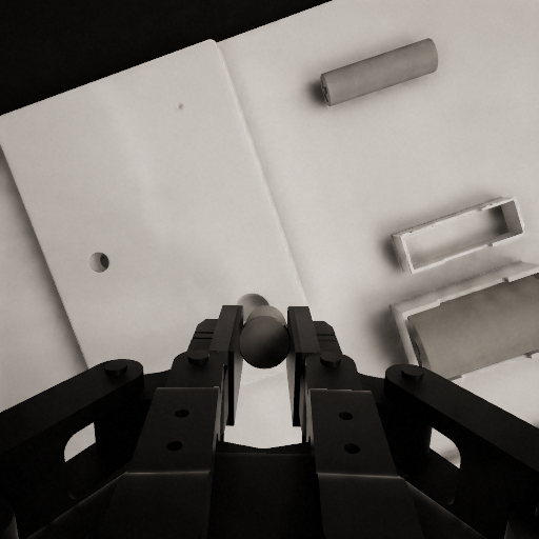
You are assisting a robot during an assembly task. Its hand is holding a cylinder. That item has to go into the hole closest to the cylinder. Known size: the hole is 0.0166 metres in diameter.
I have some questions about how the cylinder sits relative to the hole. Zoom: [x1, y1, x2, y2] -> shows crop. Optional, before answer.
[190, 240, 350, 400]
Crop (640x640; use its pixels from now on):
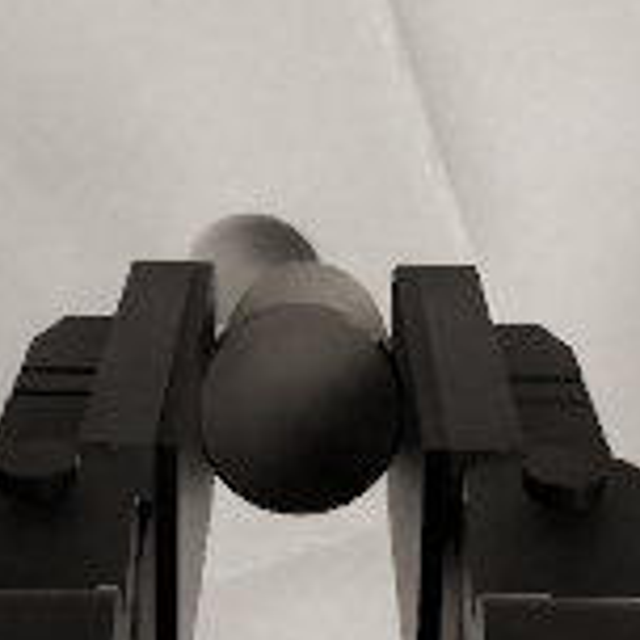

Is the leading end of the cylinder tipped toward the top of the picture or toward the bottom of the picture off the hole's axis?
Down
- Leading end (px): (306, 341)
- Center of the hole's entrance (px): (249, 287)
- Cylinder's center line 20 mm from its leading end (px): (304, 364)
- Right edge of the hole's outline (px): (324, 287)
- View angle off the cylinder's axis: 6°
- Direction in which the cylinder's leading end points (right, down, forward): [0.00, 0.01, 1.00]
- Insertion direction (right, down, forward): [0.01, -0.10, 0.99]

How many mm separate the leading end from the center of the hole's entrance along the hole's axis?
Hard to tell from nearly end-on: probably 17 to 39 mm. A side view would settle it.
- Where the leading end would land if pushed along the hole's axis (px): (310, 291)
